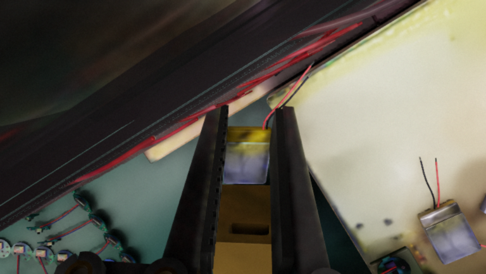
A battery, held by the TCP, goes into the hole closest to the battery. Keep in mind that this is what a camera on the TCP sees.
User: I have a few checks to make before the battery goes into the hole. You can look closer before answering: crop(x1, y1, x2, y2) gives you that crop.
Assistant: crop(120, 14, 380, 274)
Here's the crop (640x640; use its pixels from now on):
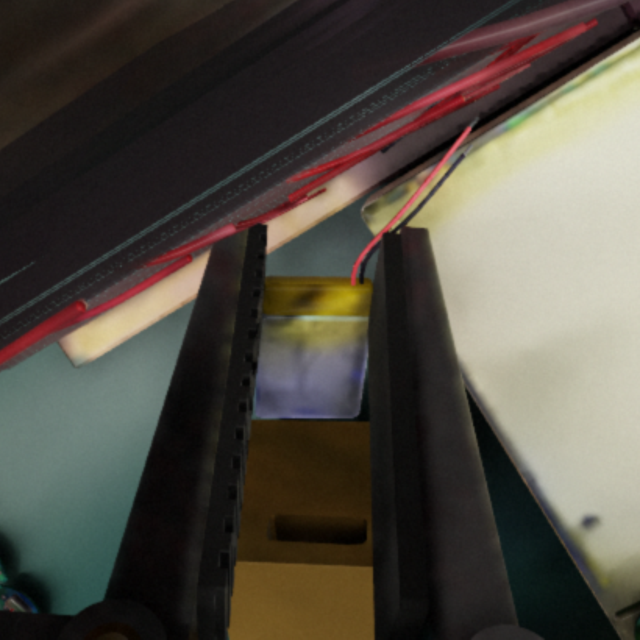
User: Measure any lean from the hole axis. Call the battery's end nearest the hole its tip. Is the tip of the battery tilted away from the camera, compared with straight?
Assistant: No
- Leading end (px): (306, 411)
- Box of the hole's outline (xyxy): [265, 514, 367, 545]
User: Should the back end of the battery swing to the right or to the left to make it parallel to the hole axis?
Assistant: Left
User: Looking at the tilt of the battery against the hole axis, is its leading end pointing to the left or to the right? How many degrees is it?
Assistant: Left, 8 degrees
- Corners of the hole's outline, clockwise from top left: (269, 514), (367, 517), (366, 545), (265, 541)
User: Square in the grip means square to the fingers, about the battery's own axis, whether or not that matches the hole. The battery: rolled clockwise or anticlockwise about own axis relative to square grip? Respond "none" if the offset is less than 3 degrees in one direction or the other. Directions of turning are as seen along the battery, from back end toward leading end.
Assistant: Anticlockwise
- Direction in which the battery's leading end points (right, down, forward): [-0.08, 0.85, 0.52]
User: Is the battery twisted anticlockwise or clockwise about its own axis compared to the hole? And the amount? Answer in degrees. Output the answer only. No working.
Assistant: Anticlockwise, 11 degrees
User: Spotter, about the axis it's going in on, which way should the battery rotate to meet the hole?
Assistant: Clockwise
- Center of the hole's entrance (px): (316, 529)
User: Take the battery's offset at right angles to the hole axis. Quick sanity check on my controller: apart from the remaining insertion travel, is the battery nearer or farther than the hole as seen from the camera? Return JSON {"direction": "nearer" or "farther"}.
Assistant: {"direction": "farther"}
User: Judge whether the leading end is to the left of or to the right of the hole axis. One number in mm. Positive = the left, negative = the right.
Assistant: 0
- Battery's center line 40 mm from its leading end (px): (325, 223)
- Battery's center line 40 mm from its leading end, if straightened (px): (290, 231)
